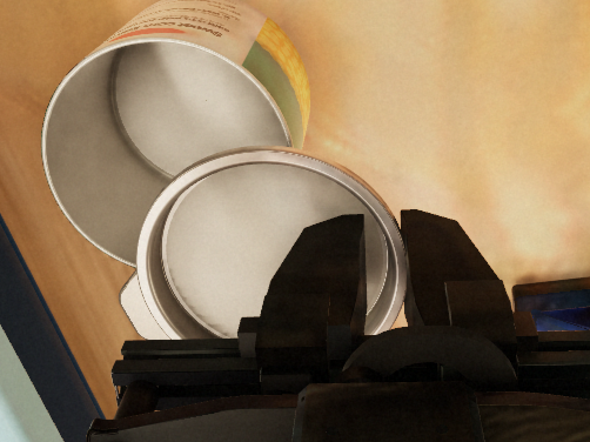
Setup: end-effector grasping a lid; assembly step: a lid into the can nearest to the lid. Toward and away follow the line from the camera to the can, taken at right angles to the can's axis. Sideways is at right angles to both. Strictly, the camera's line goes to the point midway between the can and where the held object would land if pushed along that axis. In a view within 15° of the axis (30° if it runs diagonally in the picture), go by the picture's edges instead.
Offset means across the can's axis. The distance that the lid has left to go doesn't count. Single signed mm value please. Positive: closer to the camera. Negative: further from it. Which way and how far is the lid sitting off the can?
-9.4

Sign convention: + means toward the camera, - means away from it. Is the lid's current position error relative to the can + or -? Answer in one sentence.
The error is -.

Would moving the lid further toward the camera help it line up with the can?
Yes

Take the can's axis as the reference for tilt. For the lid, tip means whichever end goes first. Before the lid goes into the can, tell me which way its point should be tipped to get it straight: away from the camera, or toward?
Away

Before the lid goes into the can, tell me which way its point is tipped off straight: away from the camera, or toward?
Toward

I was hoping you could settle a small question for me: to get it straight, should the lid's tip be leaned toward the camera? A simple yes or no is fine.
No

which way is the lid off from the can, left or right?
right

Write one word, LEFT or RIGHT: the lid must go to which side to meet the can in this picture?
LEFT

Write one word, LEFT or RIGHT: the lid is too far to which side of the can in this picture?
RIGHT
